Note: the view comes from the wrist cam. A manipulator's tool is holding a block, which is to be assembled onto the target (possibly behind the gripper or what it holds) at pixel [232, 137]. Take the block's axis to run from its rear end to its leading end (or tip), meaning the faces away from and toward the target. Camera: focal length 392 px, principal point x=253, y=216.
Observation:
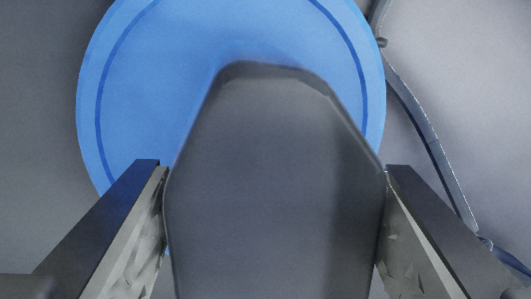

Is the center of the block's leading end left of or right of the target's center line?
Right
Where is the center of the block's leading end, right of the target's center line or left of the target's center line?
Right
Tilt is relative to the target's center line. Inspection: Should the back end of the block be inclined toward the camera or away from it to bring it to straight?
The back end should be inclined 3° away from the camera.
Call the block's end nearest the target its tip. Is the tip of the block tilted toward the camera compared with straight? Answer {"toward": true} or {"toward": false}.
{"toward": false}
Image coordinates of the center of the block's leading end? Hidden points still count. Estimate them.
x=258, y=166
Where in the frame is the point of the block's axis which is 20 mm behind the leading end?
x=265, y=200
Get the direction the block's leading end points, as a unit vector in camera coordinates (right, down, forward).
[-0.07, -0.45, 0.89]
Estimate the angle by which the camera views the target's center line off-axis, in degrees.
18
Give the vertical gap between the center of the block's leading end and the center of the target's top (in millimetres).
26
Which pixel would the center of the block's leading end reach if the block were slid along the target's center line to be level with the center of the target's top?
x=252, y=134
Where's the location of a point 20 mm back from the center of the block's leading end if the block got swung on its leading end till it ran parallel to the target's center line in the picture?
x=264, y=204
